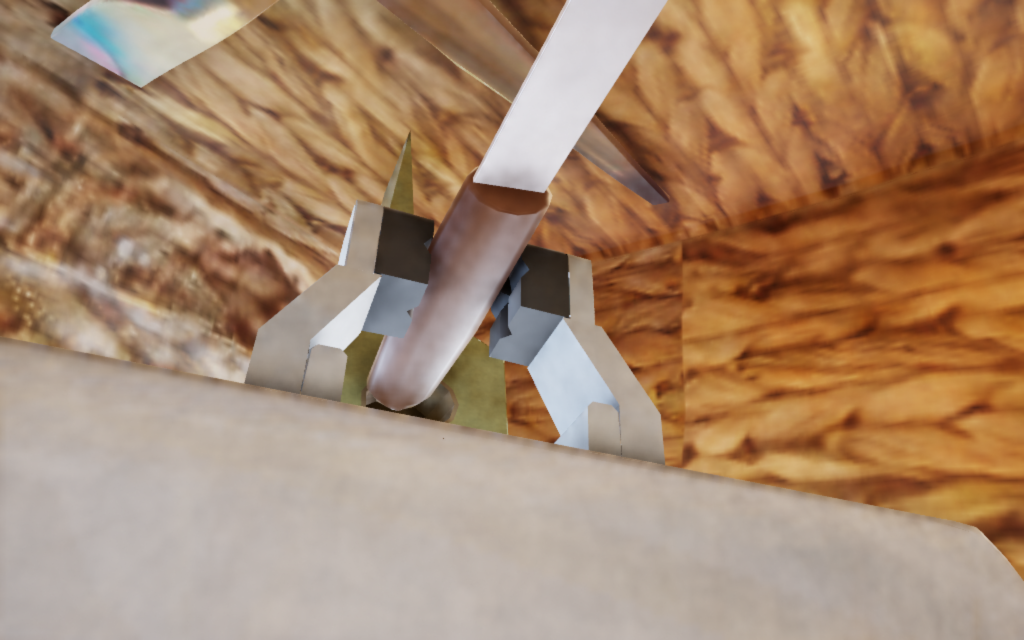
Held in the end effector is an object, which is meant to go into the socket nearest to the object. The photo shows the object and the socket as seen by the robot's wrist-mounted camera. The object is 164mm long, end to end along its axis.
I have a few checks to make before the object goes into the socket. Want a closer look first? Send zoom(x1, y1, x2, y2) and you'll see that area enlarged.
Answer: zoom(290, 280, 500, 490)
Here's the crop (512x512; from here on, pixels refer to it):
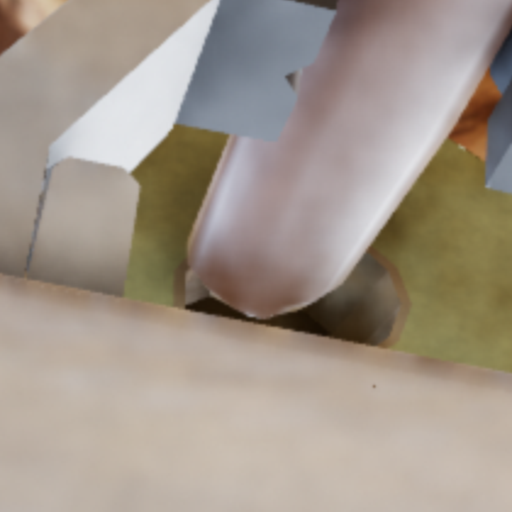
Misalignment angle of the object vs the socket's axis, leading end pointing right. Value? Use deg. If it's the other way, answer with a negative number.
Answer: 1
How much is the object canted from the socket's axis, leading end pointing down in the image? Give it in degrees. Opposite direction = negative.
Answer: 4
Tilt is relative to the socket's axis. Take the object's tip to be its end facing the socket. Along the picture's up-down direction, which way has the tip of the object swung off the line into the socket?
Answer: Downward
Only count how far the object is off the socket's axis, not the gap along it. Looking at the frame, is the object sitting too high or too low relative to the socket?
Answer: Too high
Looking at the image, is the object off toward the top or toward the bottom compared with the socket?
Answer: It's off toward the top of the image.
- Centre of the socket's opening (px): [295, 297]
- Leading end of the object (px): [261, 272]
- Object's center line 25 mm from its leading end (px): [320, 167]
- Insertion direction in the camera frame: [-0.35, 0.39, 0.85]
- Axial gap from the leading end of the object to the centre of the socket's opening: 4.7 mm
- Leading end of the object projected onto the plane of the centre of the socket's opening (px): [251, 286]
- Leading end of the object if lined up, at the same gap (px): [306, 283]
